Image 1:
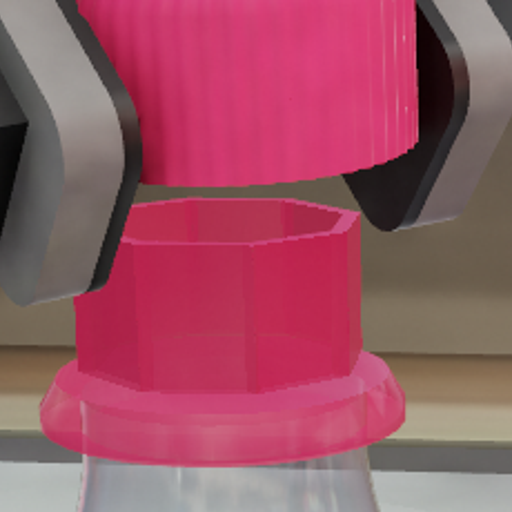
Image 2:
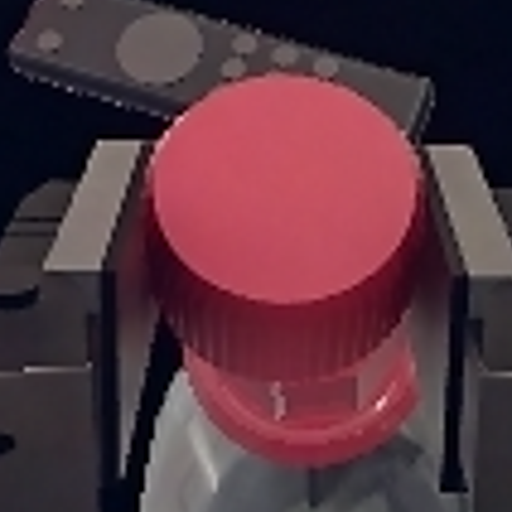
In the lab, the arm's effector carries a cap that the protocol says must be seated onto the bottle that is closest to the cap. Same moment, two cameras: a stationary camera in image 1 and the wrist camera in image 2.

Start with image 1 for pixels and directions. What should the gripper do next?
Swing the cap's upper end 5.1 degrees away from the camera, pivoting on its bottom. Shift the cap 2.0 mm left. Then slide it straight on.
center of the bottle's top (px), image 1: (218, 220)
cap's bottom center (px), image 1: (238, 142)
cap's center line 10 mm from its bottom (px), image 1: (231, 22)
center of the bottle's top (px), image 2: (302, 284)
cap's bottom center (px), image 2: (283, 255)
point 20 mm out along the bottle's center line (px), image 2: (292, 208)
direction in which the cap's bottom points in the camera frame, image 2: [-0.02, 0.61, 0.79]
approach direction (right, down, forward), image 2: [0.05, 0.56, 0.83]
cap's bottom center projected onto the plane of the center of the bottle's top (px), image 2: (286, 278)
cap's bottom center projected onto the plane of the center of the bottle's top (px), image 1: (241, 219)
